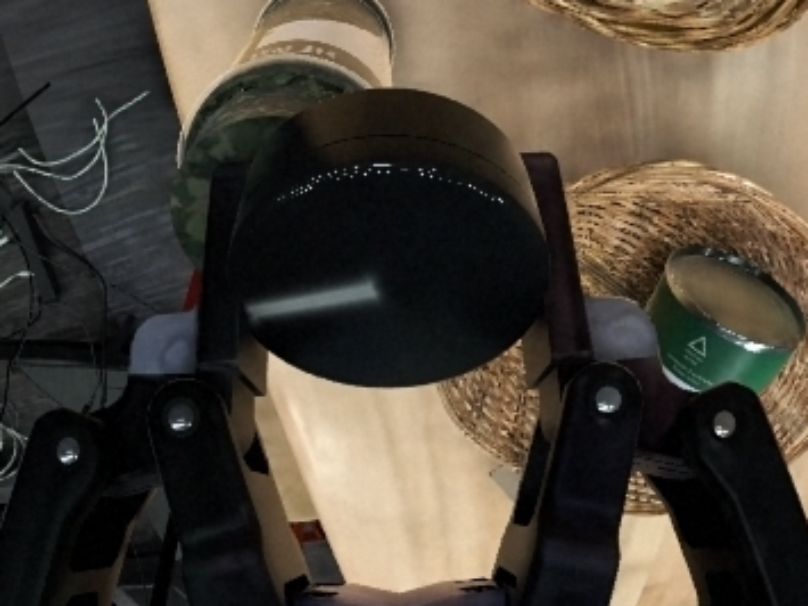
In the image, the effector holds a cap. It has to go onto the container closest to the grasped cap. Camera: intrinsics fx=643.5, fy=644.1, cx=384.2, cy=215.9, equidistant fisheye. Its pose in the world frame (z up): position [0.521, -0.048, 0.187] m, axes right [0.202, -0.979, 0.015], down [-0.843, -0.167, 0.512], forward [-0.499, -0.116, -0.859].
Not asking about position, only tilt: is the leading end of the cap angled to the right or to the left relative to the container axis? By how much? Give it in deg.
Left, 1°
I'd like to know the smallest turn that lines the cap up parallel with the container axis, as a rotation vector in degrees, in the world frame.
[-1, 9, 0]
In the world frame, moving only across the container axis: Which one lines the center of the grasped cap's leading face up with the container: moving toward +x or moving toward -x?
-x
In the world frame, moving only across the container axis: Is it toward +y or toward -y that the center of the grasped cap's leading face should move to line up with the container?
+y
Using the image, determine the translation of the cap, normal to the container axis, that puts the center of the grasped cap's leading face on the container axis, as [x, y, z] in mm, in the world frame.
[-8.3, 18.8, 0.0]
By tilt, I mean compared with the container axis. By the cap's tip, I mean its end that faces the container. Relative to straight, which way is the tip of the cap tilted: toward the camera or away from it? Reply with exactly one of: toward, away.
toward
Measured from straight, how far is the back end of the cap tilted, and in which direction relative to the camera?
9°, away from the camera
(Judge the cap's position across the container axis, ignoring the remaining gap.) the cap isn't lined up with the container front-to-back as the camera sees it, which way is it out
forward, toward the camera
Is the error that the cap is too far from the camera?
No
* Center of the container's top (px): (278, 220)
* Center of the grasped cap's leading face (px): (387, 214)
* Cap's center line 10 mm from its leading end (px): (388, 254)
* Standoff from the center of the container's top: 5.5 mm
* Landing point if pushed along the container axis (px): (387, 198)
